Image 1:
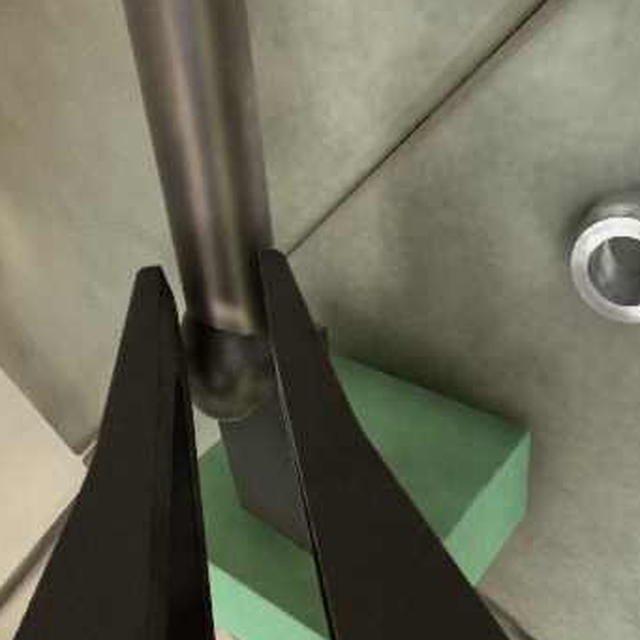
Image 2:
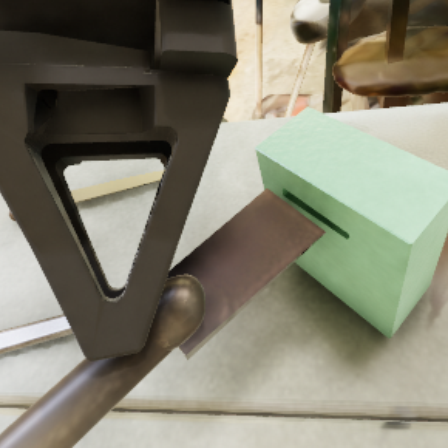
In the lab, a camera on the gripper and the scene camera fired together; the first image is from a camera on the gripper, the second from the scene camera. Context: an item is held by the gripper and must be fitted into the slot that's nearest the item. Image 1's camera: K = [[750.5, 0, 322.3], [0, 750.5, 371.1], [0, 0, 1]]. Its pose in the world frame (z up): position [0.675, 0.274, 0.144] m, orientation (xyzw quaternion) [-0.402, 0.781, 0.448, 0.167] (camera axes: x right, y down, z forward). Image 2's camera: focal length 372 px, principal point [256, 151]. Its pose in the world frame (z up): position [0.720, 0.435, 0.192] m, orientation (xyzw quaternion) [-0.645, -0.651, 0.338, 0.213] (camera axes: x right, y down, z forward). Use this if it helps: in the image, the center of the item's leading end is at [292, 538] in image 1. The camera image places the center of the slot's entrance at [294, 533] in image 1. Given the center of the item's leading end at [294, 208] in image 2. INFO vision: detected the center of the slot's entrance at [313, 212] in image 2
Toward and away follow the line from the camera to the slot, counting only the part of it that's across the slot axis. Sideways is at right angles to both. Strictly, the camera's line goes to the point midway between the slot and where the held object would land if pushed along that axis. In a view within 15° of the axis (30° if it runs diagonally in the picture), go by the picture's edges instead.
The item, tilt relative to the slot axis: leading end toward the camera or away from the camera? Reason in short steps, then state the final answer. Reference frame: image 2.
If it were straight, the item would be seen about 66° from end-on
It's seen about 70° from end-on
Its tail end leans 70 - 66 = 4° away from the camera, so its leading end points toward the camera
=> Toward

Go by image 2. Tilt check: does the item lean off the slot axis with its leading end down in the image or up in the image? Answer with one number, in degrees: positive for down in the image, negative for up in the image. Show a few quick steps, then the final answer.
Leading end at [294, 208]
50 mm back along its center line: [189, 306]
If it were straight, that would be at [189, 306]
The difference has a component of 0.1 px down in the image
At about 3.15 px/mm, that's 0.1 / 3.15 = 0.0 mm
Its tail end leans asin(0.0 / 50) = 0° that way
=> 0

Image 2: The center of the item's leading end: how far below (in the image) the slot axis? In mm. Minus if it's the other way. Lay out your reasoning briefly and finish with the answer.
Leading end at [294, 208], slot at [313, 212]
Gap along the axis ≈ 5.6 mm
Pushed straight in, it lands at [304, 199]
Its miss has a component of 15.2 px up in the image
Scale that way ≈ 2.66 px/mm
Offset = 15.2 / 2.66 = 5.7 mm
=> -5.7
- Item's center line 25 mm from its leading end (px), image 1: [278, 457]
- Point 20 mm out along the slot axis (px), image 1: [279, 474]
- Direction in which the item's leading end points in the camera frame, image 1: [0.09, 0.78, 0.62]
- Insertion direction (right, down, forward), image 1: [0.14, 0.76, 0.63]
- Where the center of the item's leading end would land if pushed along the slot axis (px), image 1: [296, 553]

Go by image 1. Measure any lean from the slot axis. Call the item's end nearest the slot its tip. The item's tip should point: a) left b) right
b

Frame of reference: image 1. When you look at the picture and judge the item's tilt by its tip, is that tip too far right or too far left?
The tip is too far left.
